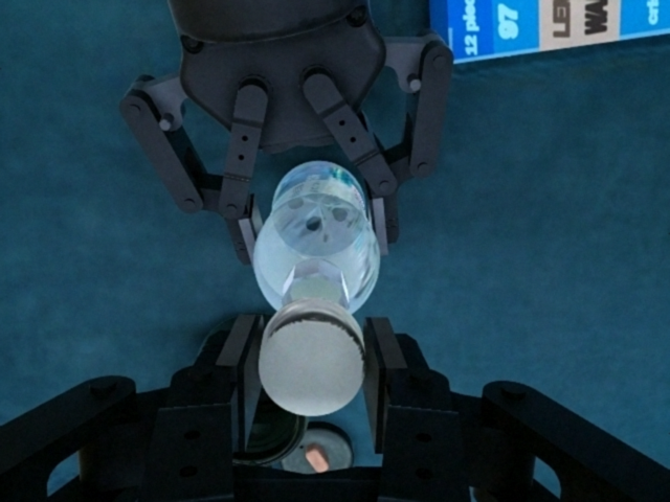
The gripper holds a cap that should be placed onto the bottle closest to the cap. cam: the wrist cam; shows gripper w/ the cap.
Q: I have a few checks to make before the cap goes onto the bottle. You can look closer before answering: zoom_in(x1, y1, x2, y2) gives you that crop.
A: zoom_in(200, 210, 400, 410)
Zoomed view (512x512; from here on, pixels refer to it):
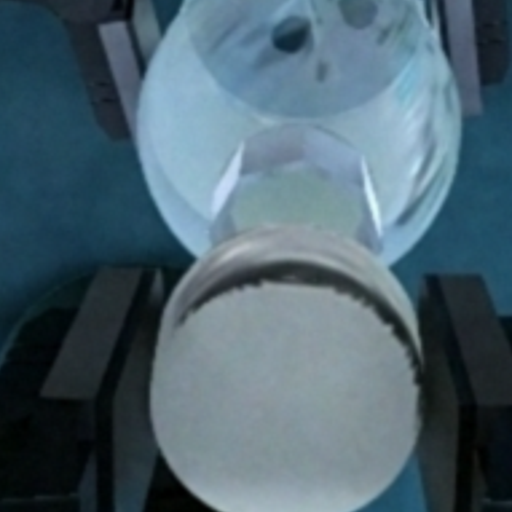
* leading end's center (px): (289, 338)
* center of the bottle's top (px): (295, 241)
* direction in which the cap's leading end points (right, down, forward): [-0.03, -0.22, 0.98]
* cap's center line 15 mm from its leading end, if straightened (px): (286, 404)
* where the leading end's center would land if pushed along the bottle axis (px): (294, 224)
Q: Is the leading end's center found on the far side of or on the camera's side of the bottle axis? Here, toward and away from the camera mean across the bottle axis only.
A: camera's side
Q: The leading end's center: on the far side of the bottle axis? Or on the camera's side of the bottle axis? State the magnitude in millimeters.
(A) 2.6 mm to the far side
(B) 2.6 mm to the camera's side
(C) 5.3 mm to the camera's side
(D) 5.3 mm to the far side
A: B
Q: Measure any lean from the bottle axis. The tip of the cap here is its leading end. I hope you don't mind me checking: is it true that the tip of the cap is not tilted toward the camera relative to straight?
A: Yes
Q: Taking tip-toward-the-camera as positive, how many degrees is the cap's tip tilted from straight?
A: -6 degrees
